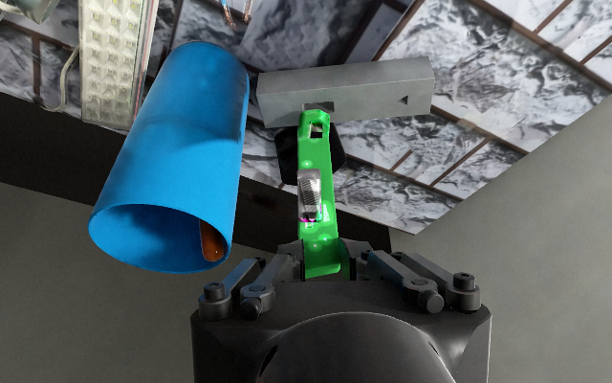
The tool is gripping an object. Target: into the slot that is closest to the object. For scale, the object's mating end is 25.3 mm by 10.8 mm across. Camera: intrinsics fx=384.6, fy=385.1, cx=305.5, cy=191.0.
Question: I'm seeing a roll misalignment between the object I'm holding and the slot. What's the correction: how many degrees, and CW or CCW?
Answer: 6° CCW
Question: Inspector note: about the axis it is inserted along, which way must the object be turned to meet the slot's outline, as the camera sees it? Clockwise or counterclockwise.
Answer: counterclockwise
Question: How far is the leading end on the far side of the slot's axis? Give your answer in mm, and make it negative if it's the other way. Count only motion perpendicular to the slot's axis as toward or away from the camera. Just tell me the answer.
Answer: 0.1
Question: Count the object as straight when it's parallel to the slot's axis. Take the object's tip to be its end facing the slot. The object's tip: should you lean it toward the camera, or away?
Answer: toward
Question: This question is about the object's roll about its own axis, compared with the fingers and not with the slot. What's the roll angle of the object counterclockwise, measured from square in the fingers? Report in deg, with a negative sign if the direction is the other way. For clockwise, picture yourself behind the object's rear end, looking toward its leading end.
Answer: 0
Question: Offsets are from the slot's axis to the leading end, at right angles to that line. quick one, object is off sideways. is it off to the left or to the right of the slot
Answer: to the left
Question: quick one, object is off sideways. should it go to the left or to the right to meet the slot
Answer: to the right
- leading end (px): (313, 113)
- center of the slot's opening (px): (318, 108)
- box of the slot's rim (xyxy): [301, 101, 334, 115]
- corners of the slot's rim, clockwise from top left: (301, 104), (333, 101), (334, 112), (303, 115)
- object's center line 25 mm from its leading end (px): (314, 133)
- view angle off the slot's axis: 39 deg
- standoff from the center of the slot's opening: 6.8 mm
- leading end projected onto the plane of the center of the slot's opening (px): (313, 108)
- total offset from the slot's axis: 3.8 mm
